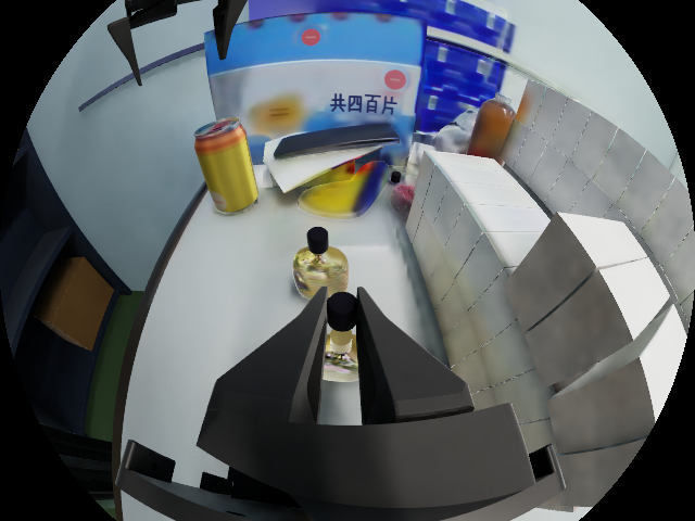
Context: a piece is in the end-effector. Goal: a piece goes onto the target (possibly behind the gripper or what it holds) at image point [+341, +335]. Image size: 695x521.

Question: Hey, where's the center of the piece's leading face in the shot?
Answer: (342, 319)
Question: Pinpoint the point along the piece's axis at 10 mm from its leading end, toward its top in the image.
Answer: (342, 307)
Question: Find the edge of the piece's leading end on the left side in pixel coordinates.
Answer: (327, 319)
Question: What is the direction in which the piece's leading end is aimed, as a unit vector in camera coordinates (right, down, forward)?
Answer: [-0.03, 0.77, 0.64]
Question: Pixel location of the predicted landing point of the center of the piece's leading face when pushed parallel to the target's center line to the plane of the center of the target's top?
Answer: (342, 324)
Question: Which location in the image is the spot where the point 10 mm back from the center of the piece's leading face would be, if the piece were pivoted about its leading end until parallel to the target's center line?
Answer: (342, 310)
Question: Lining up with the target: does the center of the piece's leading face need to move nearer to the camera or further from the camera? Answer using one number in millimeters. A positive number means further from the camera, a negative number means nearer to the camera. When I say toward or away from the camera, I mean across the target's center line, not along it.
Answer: -6
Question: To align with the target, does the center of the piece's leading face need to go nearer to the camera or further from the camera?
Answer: Nearer
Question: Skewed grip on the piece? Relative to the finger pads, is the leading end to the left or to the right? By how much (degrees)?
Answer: 0 degrees
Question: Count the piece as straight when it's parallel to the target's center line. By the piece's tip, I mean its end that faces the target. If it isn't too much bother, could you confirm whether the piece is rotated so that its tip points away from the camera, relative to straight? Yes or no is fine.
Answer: No
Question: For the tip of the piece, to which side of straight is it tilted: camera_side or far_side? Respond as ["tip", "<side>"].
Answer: ["tip", "camera_side"]
